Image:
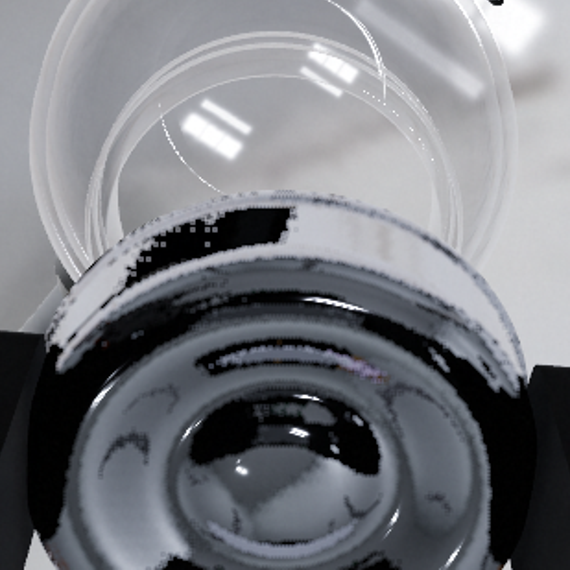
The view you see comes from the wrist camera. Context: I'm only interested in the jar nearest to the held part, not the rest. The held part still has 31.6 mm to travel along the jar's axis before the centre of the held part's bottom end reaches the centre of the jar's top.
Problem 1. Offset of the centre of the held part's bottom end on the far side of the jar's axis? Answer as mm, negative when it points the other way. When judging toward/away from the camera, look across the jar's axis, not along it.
+7.8
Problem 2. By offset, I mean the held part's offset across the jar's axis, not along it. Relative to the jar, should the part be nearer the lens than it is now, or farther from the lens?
Nearer
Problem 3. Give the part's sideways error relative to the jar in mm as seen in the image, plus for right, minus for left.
+1.0 mm
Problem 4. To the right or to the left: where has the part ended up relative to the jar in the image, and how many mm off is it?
To the right, 1.0 mm
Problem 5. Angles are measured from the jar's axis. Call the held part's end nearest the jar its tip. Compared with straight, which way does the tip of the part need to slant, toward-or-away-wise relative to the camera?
Away from the camera
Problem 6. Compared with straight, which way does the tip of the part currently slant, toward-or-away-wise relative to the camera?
Toward the camera
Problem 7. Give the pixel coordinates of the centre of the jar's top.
(275, 242)
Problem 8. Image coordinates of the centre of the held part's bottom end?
(283, 410)
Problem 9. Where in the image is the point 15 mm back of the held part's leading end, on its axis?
(282, 496)
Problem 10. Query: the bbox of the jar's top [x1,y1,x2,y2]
[89, 62, 457, 407]
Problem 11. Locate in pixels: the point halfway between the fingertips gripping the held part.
(284, 412)
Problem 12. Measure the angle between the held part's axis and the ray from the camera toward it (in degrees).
34°
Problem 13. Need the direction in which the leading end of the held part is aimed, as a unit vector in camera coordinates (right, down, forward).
[-0.05, -0.45, 0.89]
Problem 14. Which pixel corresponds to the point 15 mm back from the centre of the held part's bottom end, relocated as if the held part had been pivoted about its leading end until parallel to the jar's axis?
(283, 480)
